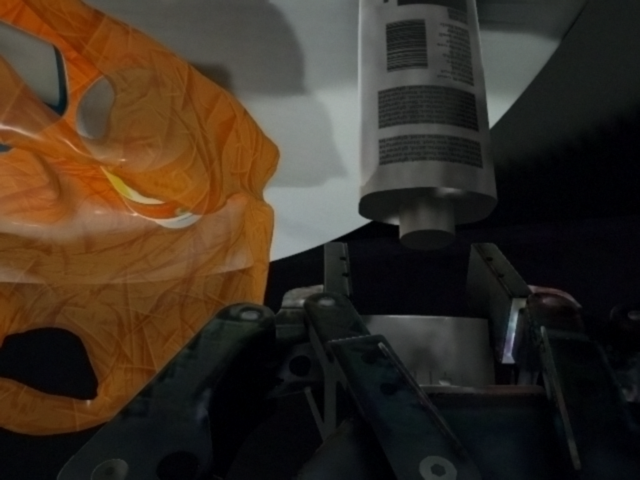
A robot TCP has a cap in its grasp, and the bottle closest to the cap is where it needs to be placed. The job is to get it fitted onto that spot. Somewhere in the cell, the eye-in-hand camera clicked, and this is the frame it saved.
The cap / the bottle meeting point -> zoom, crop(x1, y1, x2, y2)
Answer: crop(300, 160, 550, 410)
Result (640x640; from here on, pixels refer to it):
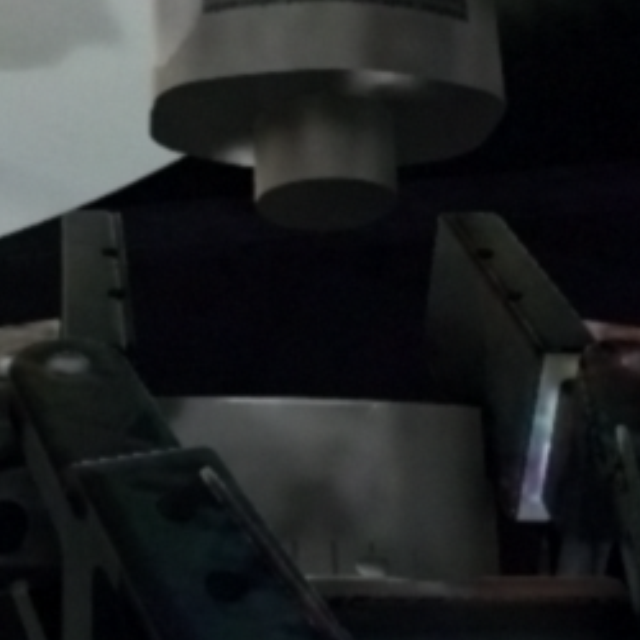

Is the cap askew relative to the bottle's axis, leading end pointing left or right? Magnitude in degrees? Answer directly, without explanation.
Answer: 1° right

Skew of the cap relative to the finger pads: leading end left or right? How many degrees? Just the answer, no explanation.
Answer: 1° right

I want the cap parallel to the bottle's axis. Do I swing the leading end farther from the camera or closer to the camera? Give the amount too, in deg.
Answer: 7° farther

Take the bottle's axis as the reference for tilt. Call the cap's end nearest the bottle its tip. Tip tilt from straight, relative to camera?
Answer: 7° toward the camera.
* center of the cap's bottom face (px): (288, 410)
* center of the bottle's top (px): (326, 205)
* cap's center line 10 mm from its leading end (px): (290, 494)
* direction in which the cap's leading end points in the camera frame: [0.02, -0.96, 0.26]
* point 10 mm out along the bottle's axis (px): (330, 278)
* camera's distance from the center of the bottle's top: 17.0 cm
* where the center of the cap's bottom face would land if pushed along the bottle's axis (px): (280, 206)
